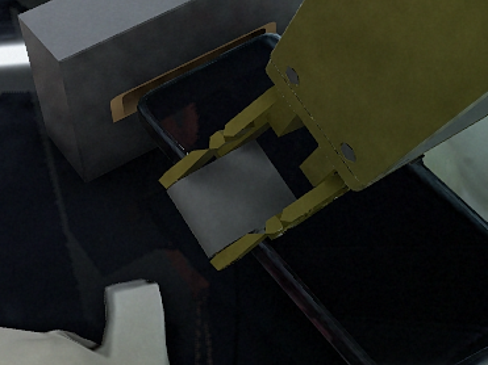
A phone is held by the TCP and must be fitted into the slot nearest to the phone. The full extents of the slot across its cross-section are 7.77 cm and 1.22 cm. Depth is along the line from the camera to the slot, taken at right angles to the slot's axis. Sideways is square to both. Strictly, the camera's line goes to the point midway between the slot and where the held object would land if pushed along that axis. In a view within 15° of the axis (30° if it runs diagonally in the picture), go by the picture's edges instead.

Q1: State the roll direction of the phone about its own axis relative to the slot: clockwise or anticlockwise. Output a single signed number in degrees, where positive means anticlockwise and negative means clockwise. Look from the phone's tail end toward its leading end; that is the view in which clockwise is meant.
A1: 2
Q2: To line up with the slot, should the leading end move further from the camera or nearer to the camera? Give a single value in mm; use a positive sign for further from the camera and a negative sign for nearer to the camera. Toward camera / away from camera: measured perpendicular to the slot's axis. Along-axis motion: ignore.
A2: -1
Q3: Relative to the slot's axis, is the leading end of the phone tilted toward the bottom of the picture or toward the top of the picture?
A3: Up
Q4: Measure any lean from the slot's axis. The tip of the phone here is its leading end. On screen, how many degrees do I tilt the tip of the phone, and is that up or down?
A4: 3°, down
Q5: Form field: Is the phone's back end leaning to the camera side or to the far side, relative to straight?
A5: The back end leans 4° to the far side.
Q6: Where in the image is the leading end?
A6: (202, 70)
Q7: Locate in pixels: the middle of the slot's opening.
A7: (196, 70)
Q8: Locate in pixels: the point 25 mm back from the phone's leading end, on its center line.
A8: (235, 103)
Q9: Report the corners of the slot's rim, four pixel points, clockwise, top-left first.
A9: (121, 95), (265, 26), (265, 46), (124, 116)
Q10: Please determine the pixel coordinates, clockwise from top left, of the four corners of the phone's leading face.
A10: (136, 95), (264, 29), (264, 46), (139, 111)
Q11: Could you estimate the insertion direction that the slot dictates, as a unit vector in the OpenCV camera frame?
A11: [-0.46, -0.54, 0.70]
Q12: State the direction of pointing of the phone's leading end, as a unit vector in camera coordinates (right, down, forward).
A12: [-0.47, -0.61, 0.64]
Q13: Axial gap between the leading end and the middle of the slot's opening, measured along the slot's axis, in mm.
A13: 2 mm
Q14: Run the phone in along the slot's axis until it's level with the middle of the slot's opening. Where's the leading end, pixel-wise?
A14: (200, 68)
